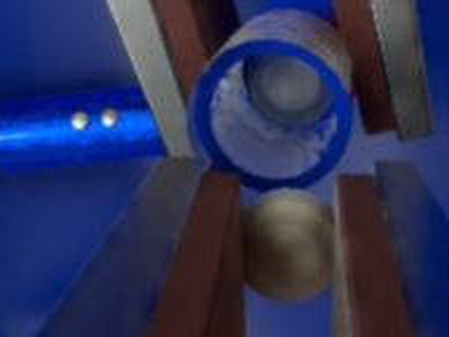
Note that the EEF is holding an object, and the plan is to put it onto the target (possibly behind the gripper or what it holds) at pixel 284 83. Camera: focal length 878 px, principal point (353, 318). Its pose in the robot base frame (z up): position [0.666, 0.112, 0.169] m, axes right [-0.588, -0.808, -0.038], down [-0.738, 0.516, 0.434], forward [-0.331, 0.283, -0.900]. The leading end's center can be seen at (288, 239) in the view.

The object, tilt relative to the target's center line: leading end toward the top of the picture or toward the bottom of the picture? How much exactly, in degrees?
0°
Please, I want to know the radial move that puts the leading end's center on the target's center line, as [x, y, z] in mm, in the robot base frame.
[8.7, -4.0, 0.0]
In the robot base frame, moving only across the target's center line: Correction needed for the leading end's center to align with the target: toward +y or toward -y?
-y
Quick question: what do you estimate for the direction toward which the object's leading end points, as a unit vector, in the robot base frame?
[0.05, 0.06, -1.00]
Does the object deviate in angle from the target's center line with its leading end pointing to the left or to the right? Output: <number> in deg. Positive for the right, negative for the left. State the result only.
-4
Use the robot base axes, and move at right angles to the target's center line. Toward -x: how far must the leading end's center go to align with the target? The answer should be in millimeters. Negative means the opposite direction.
-8.7
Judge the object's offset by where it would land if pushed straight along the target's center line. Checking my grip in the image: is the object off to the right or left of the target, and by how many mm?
Right, 1.9 mm
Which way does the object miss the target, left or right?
right
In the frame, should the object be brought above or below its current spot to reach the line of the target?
Above
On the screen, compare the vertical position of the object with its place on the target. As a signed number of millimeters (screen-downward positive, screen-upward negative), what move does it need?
-9.4 mm
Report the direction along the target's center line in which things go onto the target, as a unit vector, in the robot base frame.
[0.00, 0.00, -1.00]
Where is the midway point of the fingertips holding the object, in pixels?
(288, 303)
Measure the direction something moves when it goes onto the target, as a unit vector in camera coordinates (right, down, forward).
[0.04, -0.43, 0.90]
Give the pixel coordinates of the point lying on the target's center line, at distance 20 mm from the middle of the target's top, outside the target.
(256, 134)
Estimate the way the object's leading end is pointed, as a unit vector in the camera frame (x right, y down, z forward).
[-0.04, -0.44, 0.90]
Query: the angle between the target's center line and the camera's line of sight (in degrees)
13
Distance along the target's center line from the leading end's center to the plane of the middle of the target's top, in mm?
Hard to tell when looking along the axis: about 9 to 20 mm. A side view would settle it.
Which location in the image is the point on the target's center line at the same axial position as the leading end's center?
(261, 125)
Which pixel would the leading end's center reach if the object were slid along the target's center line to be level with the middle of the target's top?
(306, 178)
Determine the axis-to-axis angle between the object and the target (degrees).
4
